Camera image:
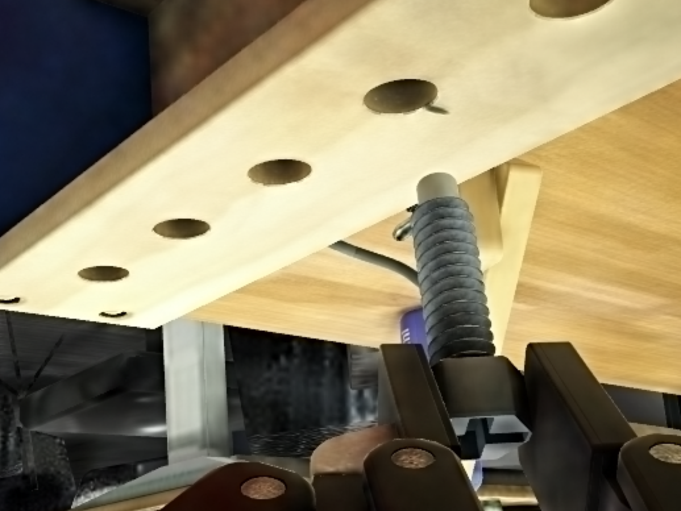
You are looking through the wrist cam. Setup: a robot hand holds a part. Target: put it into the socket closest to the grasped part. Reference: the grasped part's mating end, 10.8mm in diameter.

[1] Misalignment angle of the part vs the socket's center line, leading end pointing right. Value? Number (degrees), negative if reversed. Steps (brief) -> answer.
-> Leading end at (436, 183)
50 mm back along its center line: (473, 432)
If it were straight, that would be at (465, 456)
The difference has a component of 9.4 px right
At about 6.19 px/mm, that's 9.4 / 6.19 = 1.5 mm
Its rear end leans asin(1.5 / 50) = 2° that way, so its leading end points left
Answer: -2
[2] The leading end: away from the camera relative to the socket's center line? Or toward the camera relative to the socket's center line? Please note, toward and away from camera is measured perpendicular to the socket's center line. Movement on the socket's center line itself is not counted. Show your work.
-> Leading end at (436, 183), socket at (400, 97)
Gap along the axis ≈ 22.1 mm
Pushed straight in, it lands at (424, 73)
Its miss has a component of 21.0 px toward the camera
Scale that way ≈ 2.48 px/mm
Offset = 21.0 / 2.48 = 8.5 mm
Answer: Toward
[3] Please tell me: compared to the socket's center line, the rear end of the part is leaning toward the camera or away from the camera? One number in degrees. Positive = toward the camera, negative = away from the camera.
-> 16
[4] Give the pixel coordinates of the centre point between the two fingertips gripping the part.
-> (470, 400)
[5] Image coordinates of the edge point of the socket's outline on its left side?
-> (363, 103)
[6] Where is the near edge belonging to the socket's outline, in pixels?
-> (398, 80)
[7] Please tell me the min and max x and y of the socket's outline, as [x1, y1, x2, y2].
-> [363, 79, 437, 115]
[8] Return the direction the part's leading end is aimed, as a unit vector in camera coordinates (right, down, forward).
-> [-0.03, -0.87, 0.49]
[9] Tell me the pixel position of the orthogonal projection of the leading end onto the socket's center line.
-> (411, 204)
